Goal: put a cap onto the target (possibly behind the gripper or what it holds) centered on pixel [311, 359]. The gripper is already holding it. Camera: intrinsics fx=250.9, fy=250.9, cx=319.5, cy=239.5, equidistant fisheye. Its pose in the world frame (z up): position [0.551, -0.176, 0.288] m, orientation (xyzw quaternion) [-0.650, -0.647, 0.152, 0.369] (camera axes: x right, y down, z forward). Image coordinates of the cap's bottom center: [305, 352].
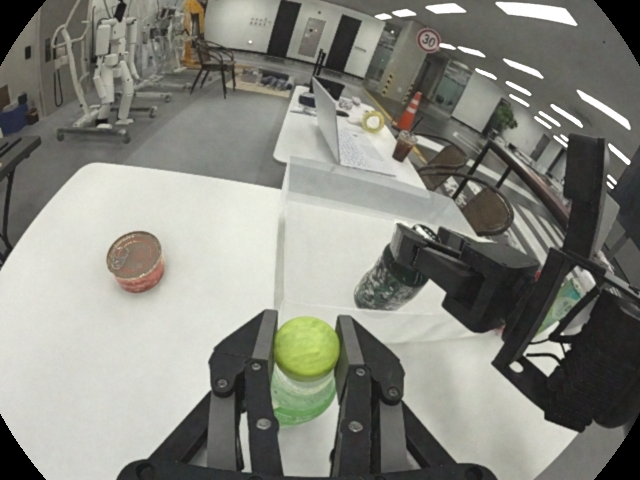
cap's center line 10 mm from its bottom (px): [306, 345]
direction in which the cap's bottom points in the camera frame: [-0.10, 0.71, 0.70]
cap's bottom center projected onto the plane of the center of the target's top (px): [304, 354]
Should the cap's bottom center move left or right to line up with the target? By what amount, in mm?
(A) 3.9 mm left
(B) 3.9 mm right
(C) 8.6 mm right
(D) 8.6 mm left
B
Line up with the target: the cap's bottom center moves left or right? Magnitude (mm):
3.9 mm right
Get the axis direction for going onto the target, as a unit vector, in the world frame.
[0.00, 0.00, -1.00]
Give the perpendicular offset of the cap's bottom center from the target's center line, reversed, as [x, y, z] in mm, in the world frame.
[2.8, 3.6, 0.0]
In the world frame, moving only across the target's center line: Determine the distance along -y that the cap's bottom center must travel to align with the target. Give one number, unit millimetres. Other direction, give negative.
-3.6
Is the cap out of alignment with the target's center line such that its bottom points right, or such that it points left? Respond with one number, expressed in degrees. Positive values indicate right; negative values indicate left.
10
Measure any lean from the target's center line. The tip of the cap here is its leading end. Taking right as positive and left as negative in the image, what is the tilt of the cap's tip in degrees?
10°
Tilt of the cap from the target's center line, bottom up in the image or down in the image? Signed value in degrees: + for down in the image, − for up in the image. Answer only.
1
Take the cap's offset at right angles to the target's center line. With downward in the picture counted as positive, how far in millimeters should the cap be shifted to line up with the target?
+2.3 mm
